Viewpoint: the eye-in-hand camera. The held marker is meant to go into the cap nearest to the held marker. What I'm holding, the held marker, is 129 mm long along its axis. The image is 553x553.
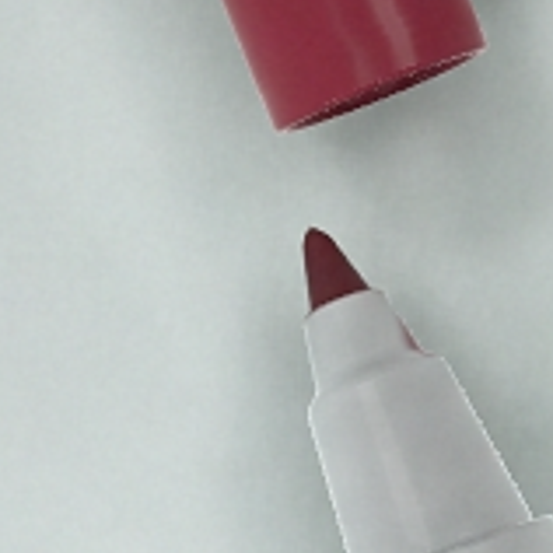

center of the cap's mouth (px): (382, 92)
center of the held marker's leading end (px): (309, 224)
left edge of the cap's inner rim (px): (288, 130)
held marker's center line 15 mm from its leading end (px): (392, 426)
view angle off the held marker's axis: 74°
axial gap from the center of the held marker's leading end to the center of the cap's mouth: 6.1 mm
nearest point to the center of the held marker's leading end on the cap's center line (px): (418, 180)
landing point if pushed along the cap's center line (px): (272, 138)
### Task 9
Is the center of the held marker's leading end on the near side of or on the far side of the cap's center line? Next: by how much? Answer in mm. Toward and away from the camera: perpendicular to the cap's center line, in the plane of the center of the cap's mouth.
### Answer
Can't tell exactly from this view: somewhere between 8.0 mm to the near side and 7.0 mm to the far side. A closer look or another angle would help.
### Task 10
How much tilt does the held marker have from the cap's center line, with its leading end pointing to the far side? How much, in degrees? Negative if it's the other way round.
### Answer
15
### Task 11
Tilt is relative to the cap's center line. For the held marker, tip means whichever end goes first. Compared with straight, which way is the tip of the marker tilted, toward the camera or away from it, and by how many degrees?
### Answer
Away from the camera, 15°
